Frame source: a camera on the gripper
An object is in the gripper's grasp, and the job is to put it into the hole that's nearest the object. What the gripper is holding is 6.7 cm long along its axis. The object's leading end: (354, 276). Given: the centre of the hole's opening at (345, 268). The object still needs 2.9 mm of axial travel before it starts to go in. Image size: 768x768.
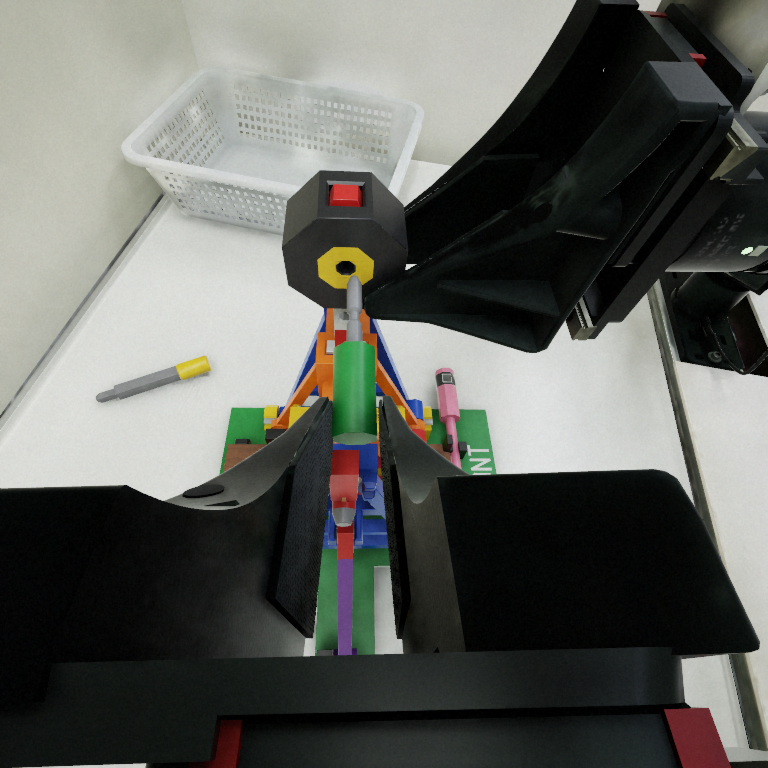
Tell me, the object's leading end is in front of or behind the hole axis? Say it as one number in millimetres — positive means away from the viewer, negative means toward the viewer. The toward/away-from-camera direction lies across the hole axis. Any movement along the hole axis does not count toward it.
1.5
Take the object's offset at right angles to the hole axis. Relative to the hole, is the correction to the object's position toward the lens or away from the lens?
Toward the lens
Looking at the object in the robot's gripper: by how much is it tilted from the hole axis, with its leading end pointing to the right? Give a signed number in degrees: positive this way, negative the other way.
1
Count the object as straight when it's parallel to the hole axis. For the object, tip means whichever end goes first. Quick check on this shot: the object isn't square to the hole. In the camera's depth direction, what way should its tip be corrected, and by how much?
Away from the camera, 8°
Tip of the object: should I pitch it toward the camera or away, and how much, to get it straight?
Away, 8°
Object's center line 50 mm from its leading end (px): (354, 392)
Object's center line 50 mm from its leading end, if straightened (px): (356, 383)
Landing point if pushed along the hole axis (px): (354, 271)
